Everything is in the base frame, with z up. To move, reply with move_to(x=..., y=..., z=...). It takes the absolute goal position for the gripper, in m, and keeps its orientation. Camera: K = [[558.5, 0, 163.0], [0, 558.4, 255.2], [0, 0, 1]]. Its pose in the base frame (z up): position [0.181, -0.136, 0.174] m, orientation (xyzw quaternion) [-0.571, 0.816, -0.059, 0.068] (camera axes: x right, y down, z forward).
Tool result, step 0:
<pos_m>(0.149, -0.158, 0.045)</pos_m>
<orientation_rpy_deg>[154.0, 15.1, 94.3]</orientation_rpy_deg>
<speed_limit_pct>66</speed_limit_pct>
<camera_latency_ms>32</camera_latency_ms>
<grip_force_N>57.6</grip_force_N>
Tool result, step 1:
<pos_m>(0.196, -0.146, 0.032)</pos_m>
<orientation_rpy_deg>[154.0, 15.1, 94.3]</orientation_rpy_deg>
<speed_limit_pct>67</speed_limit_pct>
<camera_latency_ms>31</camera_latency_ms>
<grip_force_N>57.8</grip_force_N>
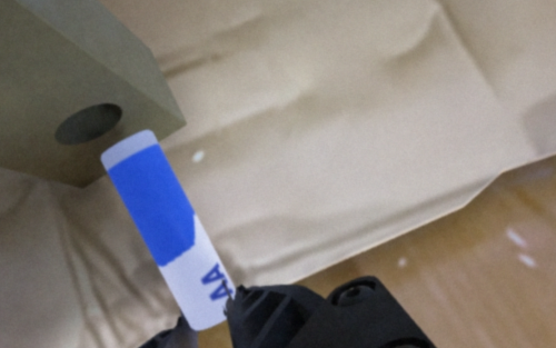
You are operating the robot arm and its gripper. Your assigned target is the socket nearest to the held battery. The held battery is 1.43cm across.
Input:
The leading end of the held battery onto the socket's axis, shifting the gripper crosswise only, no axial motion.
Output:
move_to(x=0.196, y=-0.140, z=0.032)
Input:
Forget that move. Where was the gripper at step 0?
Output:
(0.149, -0.158, 0.045)
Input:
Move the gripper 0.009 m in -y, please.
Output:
move_to(x=0.196, y=-0.155, z=0.032)
